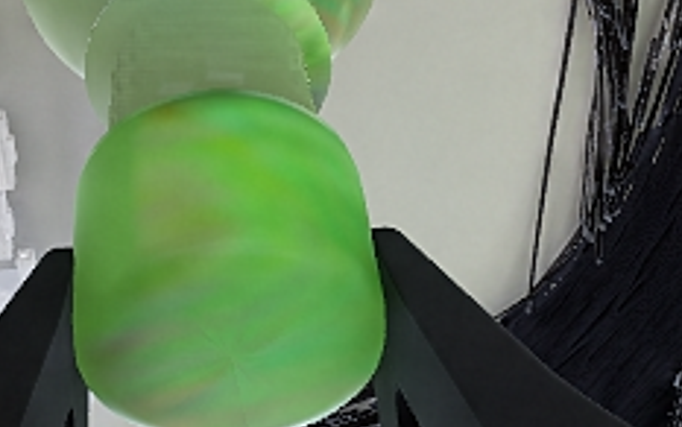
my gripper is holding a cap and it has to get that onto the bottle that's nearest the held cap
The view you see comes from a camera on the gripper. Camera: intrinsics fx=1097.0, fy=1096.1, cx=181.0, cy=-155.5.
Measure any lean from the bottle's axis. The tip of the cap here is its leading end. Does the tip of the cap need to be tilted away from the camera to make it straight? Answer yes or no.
yes

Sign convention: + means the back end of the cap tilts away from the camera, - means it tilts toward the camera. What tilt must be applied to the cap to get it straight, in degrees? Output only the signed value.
-8

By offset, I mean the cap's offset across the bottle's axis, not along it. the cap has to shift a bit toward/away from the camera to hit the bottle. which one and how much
away, 0.7 mm

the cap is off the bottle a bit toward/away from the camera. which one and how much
toward, 0.7 mm

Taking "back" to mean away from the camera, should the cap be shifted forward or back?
back
